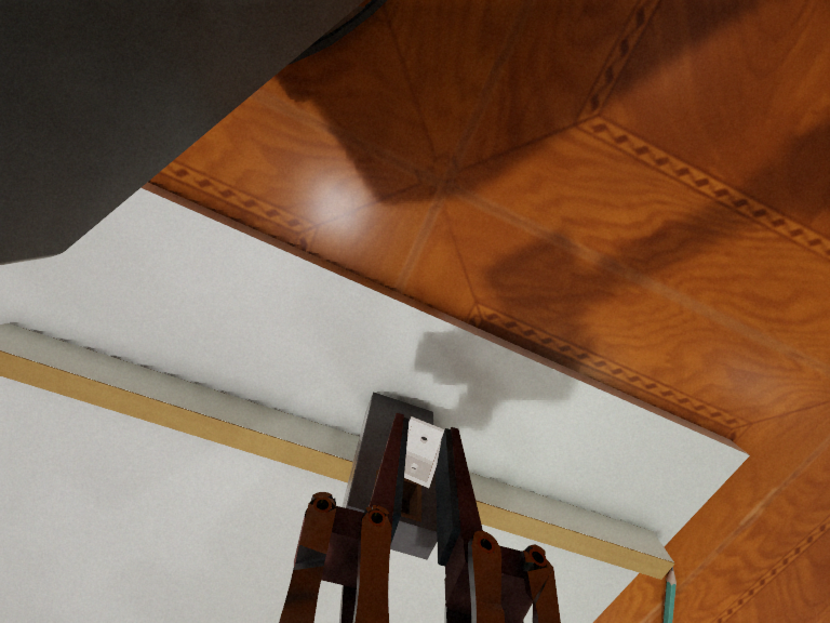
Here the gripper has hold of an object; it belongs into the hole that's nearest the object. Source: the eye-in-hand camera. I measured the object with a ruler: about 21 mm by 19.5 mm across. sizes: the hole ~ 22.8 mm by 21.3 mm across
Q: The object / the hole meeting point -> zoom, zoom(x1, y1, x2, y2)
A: zoom(330, 410, 460, 540)
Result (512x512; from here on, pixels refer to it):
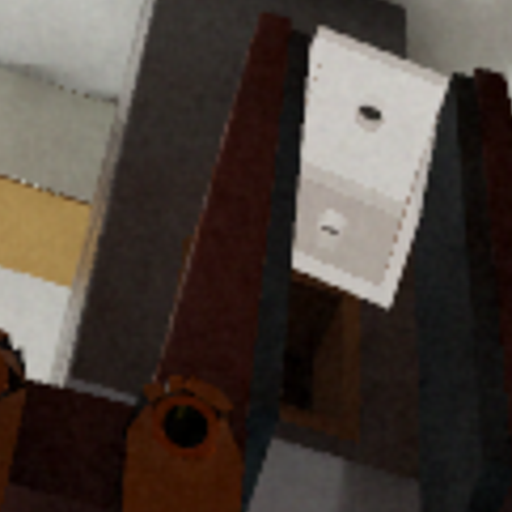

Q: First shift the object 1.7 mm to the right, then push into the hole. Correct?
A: Not yet. That move goes the wrong way. Tilt the object's tail end 5.2° to the right, pivoting on its leading end. Twist it 13.9° anticlockwise, as seen from its tail end. Move the object 1.7 mm to the left. Then slide it straight in.

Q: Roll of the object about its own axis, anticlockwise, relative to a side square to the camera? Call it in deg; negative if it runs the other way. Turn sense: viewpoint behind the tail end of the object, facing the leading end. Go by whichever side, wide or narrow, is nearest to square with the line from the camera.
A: -1.0

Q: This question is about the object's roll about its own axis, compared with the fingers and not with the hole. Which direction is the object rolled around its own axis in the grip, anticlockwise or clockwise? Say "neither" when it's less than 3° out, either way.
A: Clockwise
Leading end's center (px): (331, 226)
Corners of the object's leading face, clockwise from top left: (279, 153), (416, 211), (388, 308), (238, 243)
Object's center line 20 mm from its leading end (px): (371, 106)
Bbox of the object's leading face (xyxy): [238, 153, 416, 308]
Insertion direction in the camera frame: [-0.35, 0.89, 0.30]
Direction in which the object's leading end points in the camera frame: [-0.27, 0.92, 0.29]
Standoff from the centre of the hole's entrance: 20.9 mm
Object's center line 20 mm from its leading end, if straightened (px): (384, 112)
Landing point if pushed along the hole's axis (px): (278, 339)
